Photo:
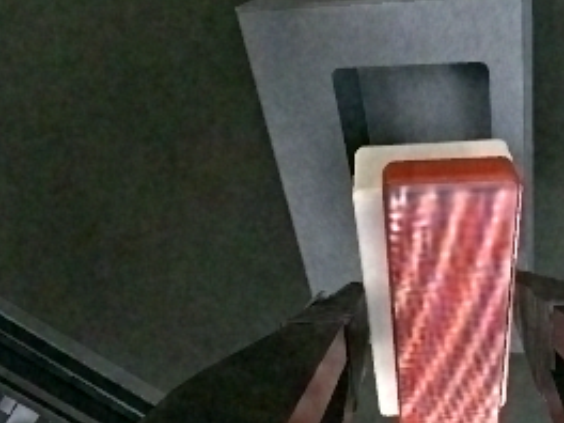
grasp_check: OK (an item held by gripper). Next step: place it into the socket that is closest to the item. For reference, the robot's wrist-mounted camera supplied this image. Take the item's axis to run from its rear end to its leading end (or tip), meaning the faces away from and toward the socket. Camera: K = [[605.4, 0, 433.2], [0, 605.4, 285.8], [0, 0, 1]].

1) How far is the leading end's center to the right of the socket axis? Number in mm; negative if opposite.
8.0
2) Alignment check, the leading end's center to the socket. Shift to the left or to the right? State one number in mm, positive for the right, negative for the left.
-8.0
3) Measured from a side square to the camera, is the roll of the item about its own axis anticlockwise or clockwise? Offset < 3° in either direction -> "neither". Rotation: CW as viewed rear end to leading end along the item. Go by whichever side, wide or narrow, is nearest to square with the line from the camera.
Clockwise
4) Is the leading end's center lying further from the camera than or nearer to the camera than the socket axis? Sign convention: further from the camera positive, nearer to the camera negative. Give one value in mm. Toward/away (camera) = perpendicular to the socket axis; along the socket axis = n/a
9.7
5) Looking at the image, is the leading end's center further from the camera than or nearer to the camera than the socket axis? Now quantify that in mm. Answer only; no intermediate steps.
Further, 9.7 mm
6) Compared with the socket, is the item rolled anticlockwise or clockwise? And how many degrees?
Clockwise, 5°
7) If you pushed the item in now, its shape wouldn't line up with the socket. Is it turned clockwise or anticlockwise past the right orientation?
It's turned clockwise past it.
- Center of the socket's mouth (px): (424, 207)
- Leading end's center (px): (434, 264)
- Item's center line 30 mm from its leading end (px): (444, 346)
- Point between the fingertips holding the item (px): (437, 286)
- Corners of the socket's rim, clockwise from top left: (329, 68), (488, 61), (500, 319), (377, 313)
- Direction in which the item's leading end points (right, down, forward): [-0.07, -0.63, 0.77]
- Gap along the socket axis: 8.4 mm
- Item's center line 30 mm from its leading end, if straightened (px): (407, 339)
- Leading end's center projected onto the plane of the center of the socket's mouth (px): (440, 247)
